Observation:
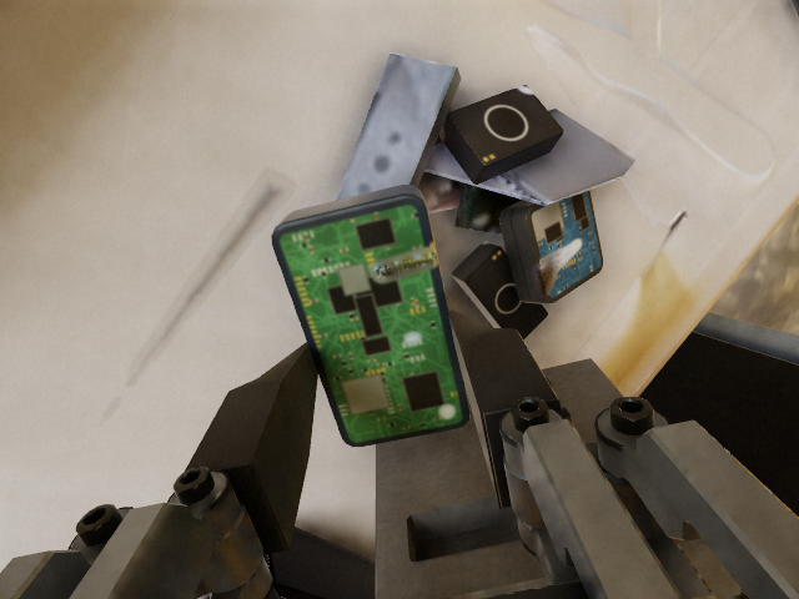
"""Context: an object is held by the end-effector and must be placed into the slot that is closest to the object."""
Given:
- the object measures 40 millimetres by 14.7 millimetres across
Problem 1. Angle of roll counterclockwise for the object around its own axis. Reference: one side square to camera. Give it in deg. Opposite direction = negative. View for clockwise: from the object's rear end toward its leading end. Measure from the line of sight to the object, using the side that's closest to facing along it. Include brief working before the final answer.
Across its leading end, its midline runs from (352, 435) to (465, 413)
Square to the camera, that would run from (352, 441) to (463, 407)
So it's rolled about 9° clockwise
Answer: -9
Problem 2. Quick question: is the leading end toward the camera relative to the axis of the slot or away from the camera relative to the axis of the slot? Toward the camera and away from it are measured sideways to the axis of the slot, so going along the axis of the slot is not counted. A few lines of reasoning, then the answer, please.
Leading end at (408, 424), slot at (477, 522)
Gap along the axis ≈ 21.1 mm
Pushed straight in, it lands at (422, 474)
Its miss has a component of 61.1 px away from the camera
Scale that way ≈ 2.56 px/mm
Offset = 61.1 / 2.56 = 23.9 mm
Answer: away
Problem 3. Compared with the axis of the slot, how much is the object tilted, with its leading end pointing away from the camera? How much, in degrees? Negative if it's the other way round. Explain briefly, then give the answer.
If it were straight, the object would be seen about 52° from end-on
It's seen about 52° from end-on
Its rear end leans 52 - 52 = 0°
Answer: 0
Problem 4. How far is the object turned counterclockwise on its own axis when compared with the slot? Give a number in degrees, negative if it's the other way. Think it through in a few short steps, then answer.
Across its leading end, its midline runs from (352, 435) to (465, 413)
Matched to the slot, that would run from (352, 436) to (465, 411)
So it's rolled about 2° clockwise
Answer: -2
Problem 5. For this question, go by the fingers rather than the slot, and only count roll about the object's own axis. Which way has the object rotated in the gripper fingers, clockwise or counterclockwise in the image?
Clockwise
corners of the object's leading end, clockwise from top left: (354, 420), (462, 399), (468, 428), (350, 451)
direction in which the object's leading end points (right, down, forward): [0.23, 0.89, 0.39]
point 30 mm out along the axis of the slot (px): (458, 441)
